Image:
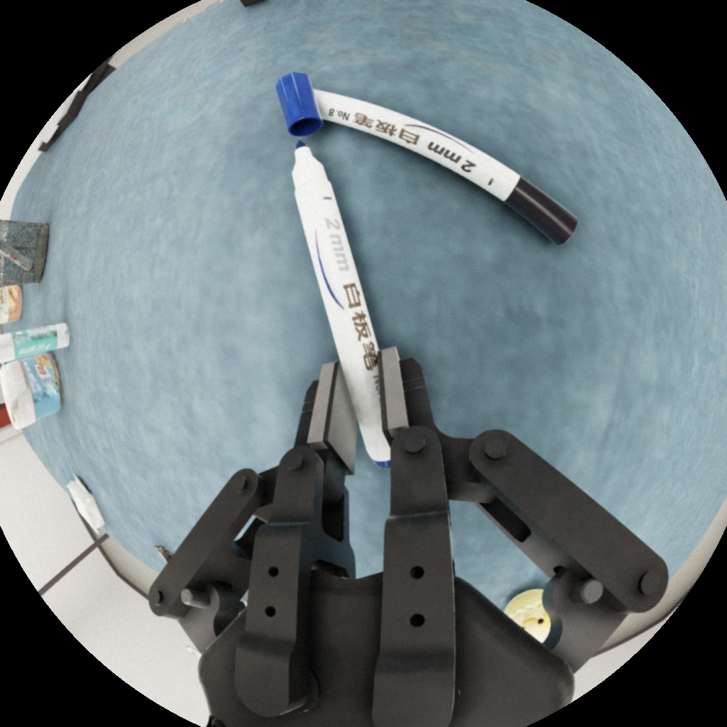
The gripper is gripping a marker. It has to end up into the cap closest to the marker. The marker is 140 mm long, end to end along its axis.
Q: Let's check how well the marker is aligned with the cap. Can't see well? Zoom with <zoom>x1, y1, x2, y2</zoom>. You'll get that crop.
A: <zoom>260, 110, 370, 220</zoom>
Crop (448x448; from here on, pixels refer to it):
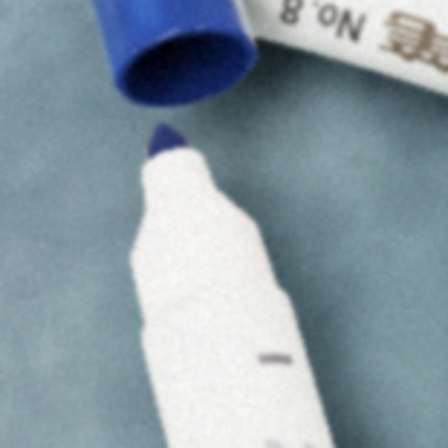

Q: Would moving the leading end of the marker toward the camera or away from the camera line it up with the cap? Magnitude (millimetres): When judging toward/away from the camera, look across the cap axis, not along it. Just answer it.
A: toward, 2.3 mm

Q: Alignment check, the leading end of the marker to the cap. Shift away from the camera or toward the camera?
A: toward

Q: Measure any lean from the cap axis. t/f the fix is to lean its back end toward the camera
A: false

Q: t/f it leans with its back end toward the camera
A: true

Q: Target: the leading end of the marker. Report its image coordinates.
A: (161, 127)

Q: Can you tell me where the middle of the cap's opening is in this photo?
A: (186, 69)

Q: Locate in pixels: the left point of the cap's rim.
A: (124, 87)

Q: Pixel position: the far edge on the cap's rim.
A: (194, 100)

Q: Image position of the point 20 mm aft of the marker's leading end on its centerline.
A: (201, 270)

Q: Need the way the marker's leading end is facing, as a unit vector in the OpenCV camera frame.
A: [-0.27, -0.95, -0.16]

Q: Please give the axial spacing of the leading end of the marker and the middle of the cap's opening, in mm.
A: 5.3 mm

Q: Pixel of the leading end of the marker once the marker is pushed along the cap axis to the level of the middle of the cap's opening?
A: (151, 91)
